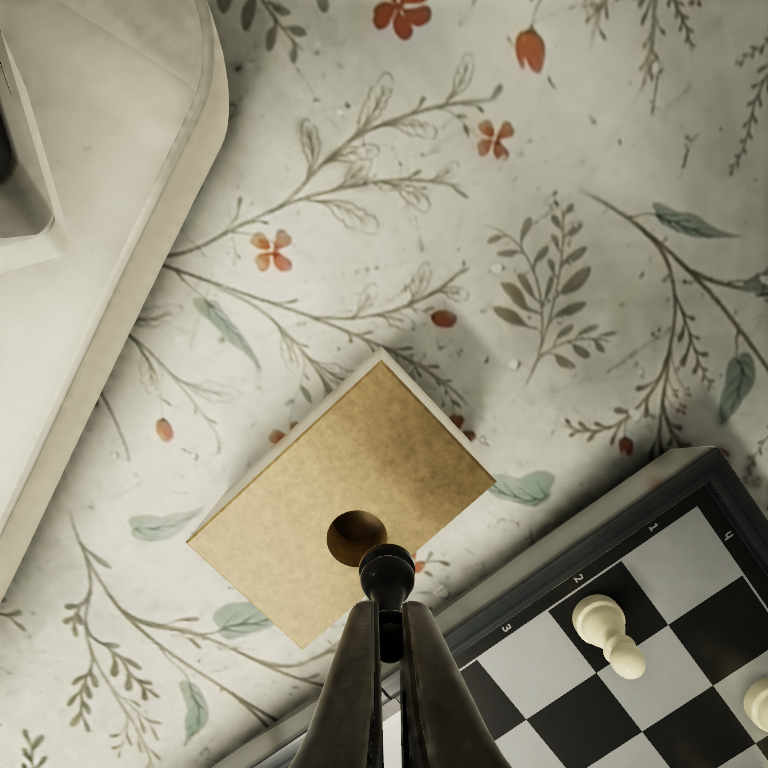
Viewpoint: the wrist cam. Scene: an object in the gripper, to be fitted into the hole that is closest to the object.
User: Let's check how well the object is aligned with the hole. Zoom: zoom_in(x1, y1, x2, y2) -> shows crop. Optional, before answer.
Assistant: zoom_in(250, 450, 510, 710)
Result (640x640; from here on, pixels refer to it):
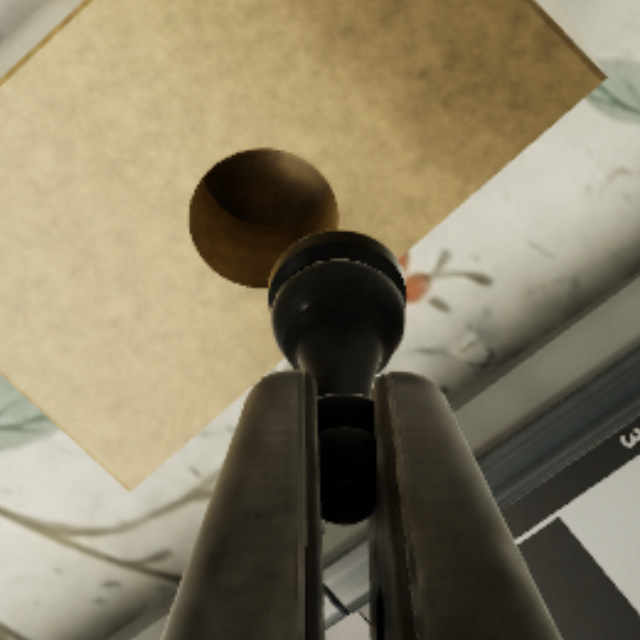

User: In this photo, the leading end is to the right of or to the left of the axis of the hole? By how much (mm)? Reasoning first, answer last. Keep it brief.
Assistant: Leading end at (337, 284), hole at (263, 219)
Gap along the axis ≈ 22.4 mm
Pushed straight in, it lands at (333, 174)
Its miss has a component of 68.5 px to the right
Scale that way ≈ 9.26 px/mm
Offset = 68.5 / 9.26 = 7.4 mm
Final answer: 7.4 mm right

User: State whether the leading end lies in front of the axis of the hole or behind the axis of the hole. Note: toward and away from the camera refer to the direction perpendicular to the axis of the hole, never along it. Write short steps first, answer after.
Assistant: Leading end at (337, 284), hole at (263, 219)
Gap along the axis ≈ 22.4 mm
Pushed straight in, it lands at (333, 174)
Its miss has a component of 46.9 px toward the viewer
Scale that way ≈ 8.68 px/mm
Offset = 46.9 / 8.68 = 5.4 mm
Final answer: In front

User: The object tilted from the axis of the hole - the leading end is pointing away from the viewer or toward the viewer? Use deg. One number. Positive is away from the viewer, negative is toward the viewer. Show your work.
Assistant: If it were straight, the object would be seen about 30° from end-on
It's seen about 40° from end-on
Its tail end leans 40 - 30 = 10° away from the viewer, so its leading end points toward the viewer
Final answer: -10

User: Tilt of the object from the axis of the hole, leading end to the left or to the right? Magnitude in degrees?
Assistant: 1 degree left

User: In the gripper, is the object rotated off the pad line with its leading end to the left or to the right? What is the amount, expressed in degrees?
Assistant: 0 degrees
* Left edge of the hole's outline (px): (188, 217)
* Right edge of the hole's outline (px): (338, 221)
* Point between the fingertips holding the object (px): (342, 427)
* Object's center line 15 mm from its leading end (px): (342, 414)
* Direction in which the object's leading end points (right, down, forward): [-0.02, -0.33, 0.94]
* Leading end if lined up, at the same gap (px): (253, 337)
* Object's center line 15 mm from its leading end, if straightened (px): (340, 386)
